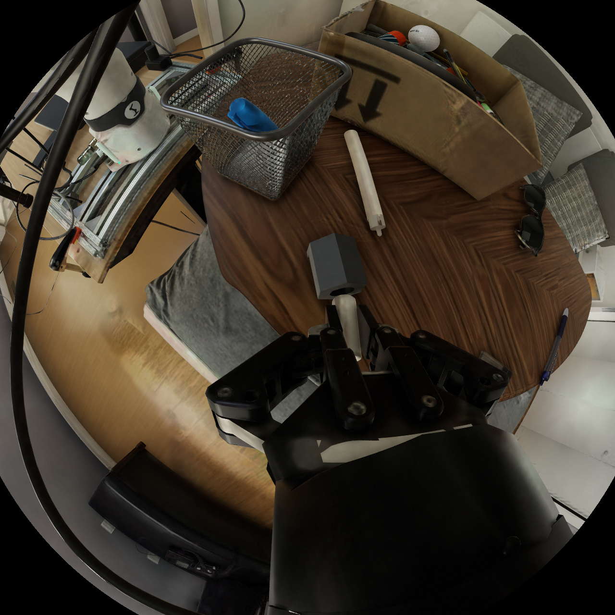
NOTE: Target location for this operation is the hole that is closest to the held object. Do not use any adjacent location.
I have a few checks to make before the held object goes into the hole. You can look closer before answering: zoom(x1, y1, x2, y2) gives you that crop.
zoom(290, 240, 390, 340)
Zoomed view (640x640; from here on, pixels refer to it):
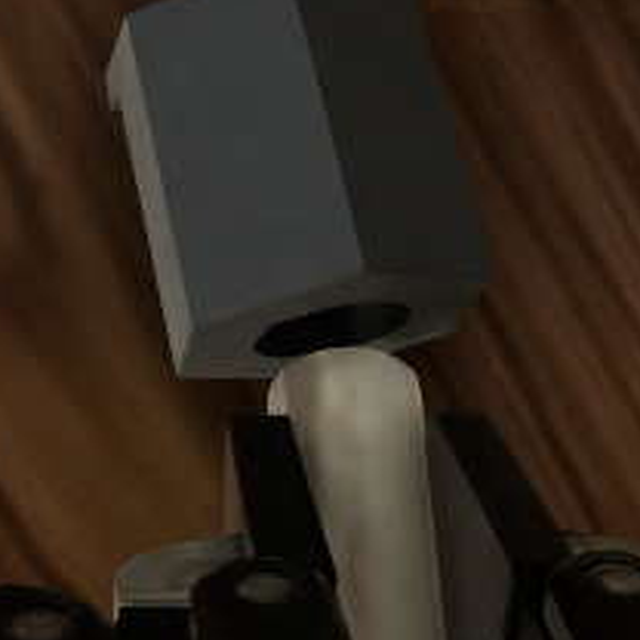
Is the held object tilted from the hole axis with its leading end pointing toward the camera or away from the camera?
Away
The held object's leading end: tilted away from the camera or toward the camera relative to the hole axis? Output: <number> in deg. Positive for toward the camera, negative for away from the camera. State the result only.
-18
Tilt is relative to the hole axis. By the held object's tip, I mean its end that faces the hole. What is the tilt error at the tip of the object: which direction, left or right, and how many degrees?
Right, 6°
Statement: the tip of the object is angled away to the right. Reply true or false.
true
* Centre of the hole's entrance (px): [331, 330]
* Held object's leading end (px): [340, 382]
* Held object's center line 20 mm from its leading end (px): [354, 539]
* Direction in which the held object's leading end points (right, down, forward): [-0.01, -0.87, 0.50]
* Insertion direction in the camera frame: [-0.18, -0.95, 0.24]
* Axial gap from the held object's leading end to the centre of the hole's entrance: 6.3 mm
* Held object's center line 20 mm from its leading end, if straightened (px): [378, 551]
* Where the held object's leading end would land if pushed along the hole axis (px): [328, 331]
